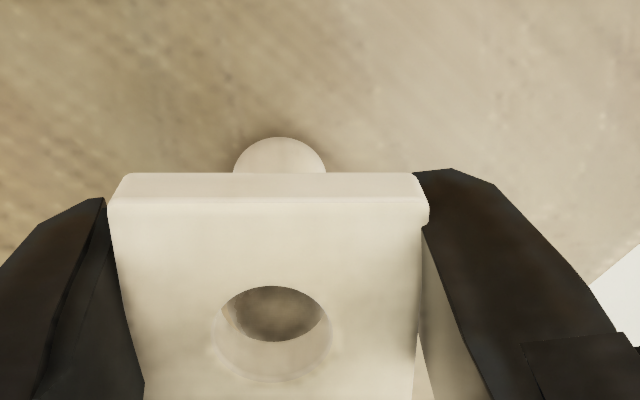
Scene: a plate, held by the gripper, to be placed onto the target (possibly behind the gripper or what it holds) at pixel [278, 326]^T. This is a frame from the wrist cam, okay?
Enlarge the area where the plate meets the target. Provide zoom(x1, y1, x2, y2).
zoom(80, 10, 470, 400)
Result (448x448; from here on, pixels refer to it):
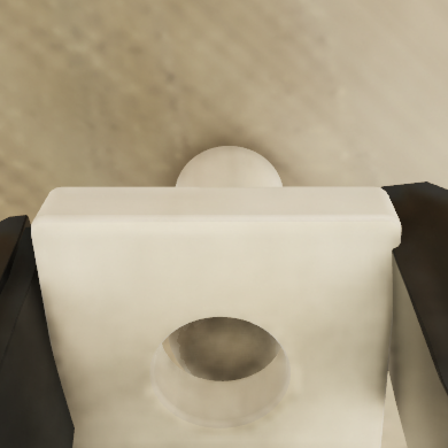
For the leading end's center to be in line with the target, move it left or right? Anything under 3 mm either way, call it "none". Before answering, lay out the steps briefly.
Leading end at (225, 329), target at (228, 363)
Gap along the axis ≈ 4.1 mm
Pushed straight on, it lands at (225, 313)
Its miss has a component of 3.3 px left
Scale that way ≈ 6.67 px/mm
Offset = 3.3 / 6.67 = 0.5 mm
Answer: none
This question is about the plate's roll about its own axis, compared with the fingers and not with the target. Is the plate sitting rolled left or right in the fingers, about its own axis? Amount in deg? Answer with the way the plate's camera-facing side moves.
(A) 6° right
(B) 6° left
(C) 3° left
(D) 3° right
A
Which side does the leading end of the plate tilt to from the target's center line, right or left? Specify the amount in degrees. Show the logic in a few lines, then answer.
Leading end at (225, 329)
10 mm back along its center line: (223, 375)
If it were straight, that would be at (224, 375)
The difference has a component of 0.8 px left
At about 7.75 px/mm, that's 0.8 / 7.75 = 0.1 mm
Its tail end leans asin(0.1 / 10) = 1° that way, so its leading end points right
Answer: Right, 1°
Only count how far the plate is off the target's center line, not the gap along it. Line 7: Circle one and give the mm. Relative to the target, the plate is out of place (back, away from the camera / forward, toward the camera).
Forward, toward the camera, 9.2 mm
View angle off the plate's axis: 36°
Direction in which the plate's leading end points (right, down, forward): [-0.05, -0.45, 0.89]
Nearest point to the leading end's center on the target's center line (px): (228, 381)
